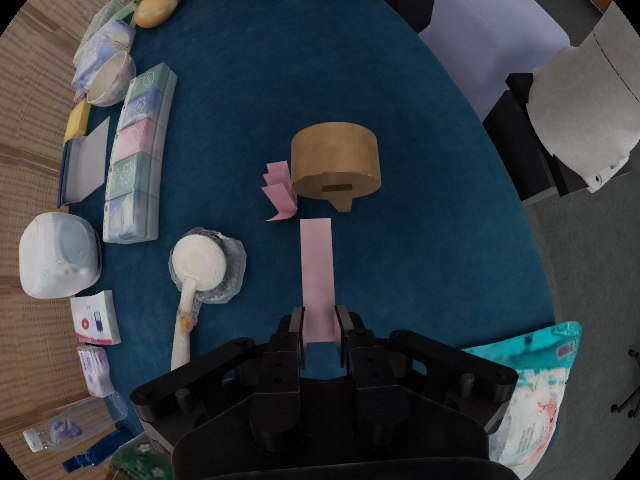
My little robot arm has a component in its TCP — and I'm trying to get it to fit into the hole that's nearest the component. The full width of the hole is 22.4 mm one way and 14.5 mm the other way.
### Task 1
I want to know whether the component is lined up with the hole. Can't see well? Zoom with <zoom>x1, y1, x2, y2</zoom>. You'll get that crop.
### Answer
<zoom>230, 170, 470, 410</zoom>
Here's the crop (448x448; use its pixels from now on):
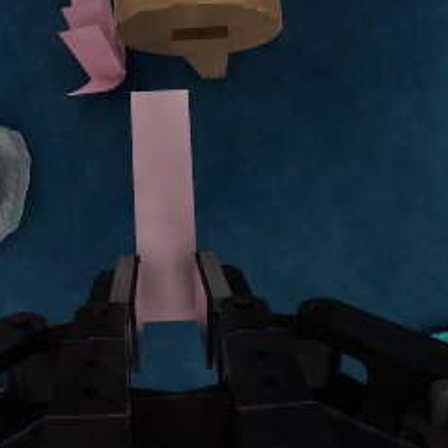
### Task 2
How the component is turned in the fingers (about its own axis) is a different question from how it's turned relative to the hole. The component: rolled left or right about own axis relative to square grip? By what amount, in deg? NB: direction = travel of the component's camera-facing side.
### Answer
Left, 1.1 degrees
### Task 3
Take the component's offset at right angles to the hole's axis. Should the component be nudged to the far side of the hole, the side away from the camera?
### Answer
Yes
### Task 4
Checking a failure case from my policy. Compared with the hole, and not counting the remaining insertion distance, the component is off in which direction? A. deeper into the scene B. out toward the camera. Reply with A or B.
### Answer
B
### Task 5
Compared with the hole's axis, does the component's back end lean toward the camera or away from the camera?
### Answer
Toward
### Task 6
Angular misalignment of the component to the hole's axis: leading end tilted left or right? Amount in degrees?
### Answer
Left, 1.1 degrees
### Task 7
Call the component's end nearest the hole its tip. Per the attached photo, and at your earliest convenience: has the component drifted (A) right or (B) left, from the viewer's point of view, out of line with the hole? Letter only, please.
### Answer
B
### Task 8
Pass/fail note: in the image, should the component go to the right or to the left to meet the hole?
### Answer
To the right
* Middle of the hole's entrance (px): (198, 33)
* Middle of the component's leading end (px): (159, 95)
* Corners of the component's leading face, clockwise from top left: (130, 92), (187, 89), (186, 97), (133, 100)
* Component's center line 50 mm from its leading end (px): (166, 243)
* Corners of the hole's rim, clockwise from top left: (166, 30), (227, 25), (229, 37), (172, 41)
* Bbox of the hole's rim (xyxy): [166, 25, 229, 41]
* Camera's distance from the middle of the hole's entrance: 18.5 cm
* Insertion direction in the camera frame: [-0.03, -0.99, 0.12]
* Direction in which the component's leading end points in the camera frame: [-0.05, -0.98, 0.19]
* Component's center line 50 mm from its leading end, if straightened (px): (163, 242)
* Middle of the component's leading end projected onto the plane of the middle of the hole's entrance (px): (157, 23)
